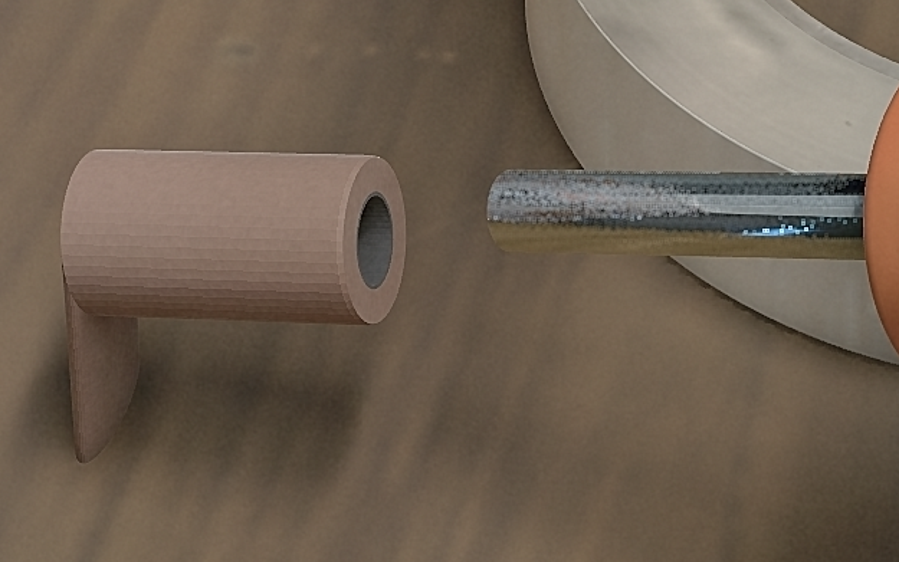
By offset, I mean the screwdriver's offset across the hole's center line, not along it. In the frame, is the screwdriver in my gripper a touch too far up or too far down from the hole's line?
up
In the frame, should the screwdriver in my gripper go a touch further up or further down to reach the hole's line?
down
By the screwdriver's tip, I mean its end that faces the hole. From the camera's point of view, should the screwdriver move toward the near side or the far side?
Toward the near side.
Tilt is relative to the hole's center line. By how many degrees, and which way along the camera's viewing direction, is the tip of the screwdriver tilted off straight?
13.1° away from the camera
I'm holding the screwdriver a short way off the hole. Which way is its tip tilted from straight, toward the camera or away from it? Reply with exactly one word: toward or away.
away
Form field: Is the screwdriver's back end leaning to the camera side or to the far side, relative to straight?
The back end leans 13.1° to the camera side.
